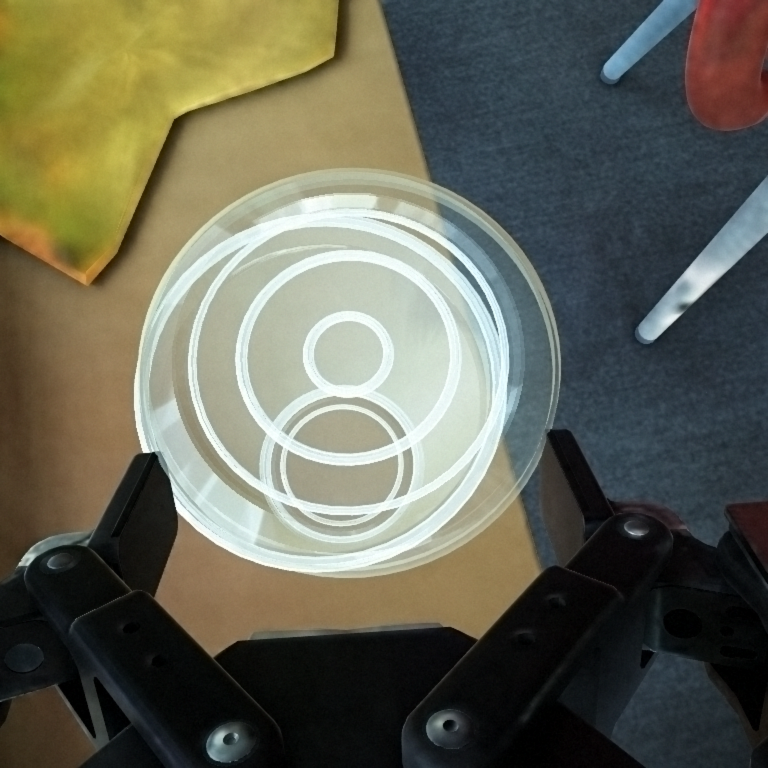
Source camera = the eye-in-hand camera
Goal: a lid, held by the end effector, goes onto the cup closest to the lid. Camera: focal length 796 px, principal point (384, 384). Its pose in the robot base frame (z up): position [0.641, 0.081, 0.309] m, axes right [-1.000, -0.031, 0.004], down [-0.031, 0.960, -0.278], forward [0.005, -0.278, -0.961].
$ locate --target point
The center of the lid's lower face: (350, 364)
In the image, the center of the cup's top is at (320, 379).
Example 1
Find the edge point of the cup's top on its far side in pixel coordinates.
(290, 213)
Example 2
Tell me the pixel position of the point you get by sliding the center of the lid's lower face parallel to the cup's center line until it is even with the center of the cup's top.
(352, 380)
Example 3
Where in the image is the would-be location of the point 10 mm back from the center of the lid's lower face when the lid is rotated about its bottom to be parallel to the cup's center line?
(348, 350)
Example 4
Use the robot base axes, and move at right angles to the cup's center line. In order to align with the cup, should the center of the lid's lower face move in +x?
yes
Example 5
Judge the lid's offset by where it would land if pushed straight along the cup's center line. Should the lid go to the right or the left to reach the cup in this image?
The left
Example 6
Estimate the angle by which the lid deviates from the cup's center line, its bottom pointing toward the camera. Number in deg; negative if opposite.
0
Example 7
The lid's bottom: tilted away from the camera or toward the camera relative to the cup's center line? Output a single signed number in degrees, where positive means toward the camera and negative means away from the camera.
0
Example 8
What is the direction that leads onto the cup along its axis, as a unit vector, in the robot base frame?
[0.00, 0.00, -1.00]
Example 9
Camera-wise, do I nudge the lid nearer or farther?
farther
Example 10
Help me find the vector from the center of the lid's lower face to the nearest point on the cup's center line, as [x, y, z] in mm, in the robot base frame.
[7.9, 0.0, 0.0]
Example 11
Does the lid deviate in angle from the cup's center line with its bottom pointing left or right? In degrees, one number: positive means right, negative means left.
1
